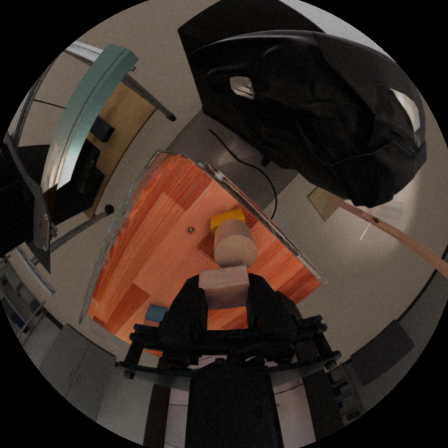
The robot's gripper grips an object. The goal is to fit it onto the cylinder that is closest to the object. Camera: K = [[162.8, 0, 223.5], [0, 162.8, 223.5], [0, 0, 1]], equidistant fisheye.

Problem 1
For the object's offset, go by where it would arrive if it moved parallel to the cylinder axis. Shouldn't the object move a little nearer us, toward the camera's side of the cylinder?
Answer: Yes

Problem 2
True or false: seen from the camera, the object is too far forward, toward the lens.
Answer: False

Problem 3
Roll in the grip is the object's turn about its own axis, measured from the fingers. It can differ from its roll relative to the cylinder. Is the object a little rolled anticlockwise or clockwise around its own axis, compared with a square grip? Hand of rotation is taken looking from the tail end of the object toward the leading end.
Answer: Anticlockwise

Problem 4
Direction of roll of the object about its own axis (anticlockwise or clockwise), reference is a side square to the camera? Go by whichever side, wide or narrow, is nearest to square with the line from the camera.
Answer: Anticlockwise

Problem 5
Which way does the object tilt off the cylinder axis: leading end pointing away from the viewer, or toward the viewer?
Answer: Toward

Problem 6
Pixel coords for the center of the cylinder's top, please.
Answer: [236, 255]

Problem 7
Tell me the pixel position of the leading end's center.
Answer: [225, 280]

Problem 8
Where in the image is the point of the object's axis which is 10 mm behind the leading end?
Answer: [226, 292]

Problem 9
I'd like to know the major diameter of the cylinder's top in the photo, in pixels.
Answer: 44

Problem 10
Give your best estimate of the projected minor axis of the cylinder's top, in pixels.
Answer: 37

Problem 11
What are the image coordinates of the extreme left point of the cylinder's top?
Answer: [213, 257]

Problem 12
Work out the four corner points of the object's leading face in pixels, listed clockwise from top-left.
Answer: [198, 269], [246, 263], [247, 289], [208, 294]

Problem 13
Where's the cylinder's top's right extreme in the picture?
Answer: [258, 252]

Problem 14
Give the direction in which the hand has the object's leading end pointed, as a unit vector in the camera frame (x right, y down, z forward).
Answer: [-0.05, -0.55, 0.83]

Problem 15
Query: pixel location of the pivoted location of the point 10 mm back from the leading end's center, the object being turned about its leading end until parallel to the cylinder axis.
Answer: [226, 290]

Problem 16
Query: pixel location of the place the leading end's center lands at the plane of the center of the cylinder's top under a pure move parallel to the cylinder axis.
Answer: [225, 276]
